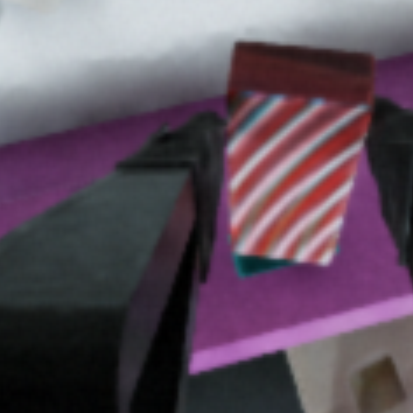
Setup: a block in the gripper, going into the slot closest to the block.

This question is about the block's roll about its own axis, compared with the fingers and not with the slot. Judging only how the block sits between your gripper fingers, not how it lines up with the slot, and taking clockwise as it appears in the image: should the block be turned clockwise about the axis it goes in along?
No

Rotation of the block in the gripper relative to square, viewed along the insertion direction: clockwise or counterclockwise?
Clockwise

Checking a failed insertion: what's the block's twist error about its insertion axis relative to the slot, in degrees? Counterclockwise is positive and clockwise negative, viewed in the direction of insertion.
-22°

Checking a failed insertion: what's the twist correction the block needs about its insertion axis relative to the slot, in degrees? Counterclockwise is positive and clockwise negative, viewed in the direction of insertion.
22°

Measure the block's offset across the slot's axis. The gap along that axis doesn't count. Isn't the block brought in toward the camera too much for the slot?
Yes
